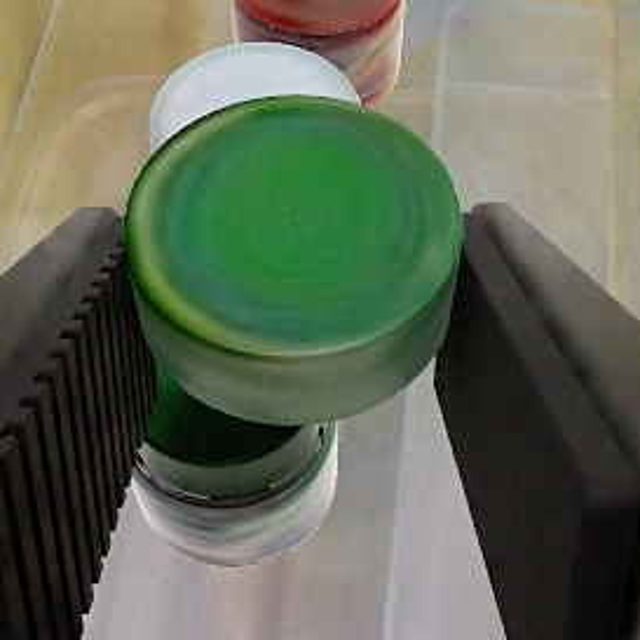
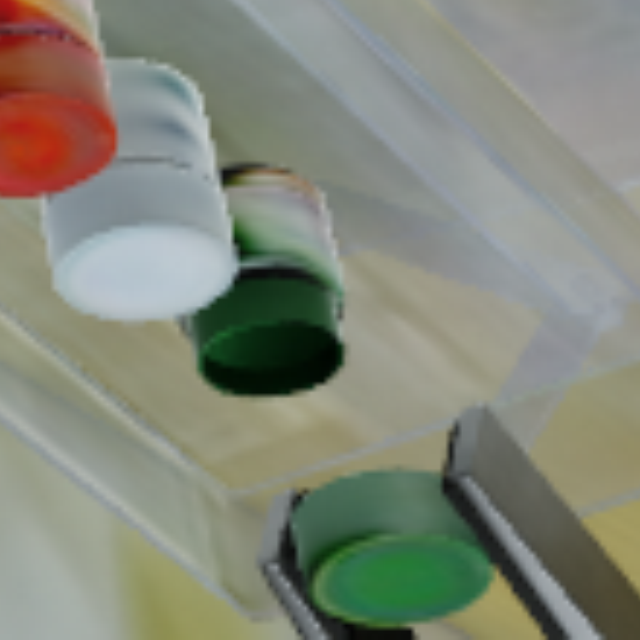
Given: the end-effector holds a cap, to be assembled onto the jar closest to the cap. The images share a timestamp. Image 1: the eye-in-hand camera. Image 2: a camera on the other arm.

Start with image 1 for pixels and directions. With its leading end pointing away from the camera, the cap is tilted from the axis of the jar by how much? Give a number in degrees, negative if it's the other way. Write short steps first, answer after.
If it were straight, the cap would be seen about 38° from end-on
It's seen about 39° from end-on
Its back end leans 39 - 38 = 1° further from the camera, so its leading end points nearer to the camera
Final answer: -1
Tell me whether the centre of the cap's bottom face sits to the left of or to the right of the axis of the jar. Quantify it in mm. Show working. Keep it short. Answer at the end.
Leading end at [295, 292], jar at [219, 377]
Gap along the axis ≈ 29.4 mm
Pushed straight on, it lands at [300, 430]
Its miss has a component of 74.8 px to the right
Scale that way ≈ 7.34 px/mm
Offset = 74.8 / 7.34 = 10.2 mm
Final answer: right, 10.2 mm
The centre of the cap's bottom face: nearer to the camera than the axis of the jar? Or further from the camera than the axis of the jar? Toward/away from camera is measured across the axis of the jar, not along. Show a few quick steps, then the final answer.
Image 1: leading end at [295, 292], jar at [219, 377]
Image 2: leading end at [384, 515], jar at [271, 359]
Let g be the gap along the axis, d the offset away from image 1's camera, and s the offset to the right in image 1
s ≈ 10.2 mm
In image 1 it looks 7.6 mm out along the axis: 0.55 g + 0.83 d - 0.06 s = 7.6
In image 2 it looks 27.0 mm out along the axis: 0.89 g - 0.37 d - 0.27 s = 27.0
Solving: g = 29.4 mm, d = -9.6 mm
Final answer: nearer
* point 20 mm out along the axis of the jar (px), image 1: [203, 285]
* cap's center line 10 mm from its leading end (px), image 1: [292, 226]
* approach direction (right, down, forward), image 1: [0.02, 0.42, 0.91]
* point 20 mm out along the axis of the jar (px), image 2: [294, 467]
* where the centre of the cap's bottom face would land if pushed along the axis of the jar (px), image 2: [346, 355]
